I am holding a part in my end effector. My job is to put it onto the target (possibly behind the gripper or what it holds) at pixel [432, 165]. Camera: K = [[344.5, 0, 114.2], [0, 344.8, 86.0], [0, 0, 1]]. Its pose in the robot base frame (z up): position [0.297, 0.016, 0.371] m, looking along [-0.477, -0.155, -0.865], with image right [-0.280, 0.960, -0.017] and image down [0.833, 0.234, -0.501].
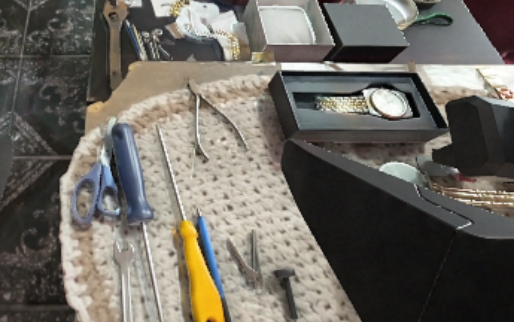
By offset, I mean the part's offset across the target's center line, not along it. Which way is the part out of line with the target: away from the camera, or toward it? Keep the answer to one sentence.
It is out of line away from the camera.

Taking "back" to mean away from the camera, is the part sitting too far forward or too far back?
too far back

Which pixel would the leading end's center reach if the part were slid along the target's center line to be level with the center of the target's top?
(440, 170)

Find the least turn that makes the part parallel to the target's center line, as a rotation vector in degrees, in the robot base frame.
[9, 21, 0]

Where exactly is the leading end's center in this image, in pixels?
(451, 165)

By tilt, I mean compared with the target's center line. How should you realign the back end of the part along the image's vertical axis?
Tilt it down

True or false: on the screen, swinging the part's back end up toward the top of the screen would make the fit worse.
True

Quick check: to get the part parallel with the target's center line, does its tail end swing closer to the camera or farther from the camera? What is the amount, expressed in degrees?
closer, 19°

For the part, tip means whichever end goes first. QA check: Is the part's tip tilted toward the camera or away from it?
The tip is tilted 19° toward the camera.

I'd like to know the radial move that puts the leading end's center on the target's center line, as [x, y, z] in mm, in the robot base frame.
[-2.9, -7.1, 0.0]

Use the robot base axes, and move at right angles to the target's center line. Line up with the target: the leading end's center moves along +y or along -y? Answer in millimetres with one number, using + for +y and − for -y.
-7.1

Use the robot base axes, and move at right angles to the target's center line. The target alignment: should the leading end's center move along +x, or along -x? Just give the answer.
-x

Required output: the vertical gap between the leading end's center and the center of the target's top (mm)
14.8 mm
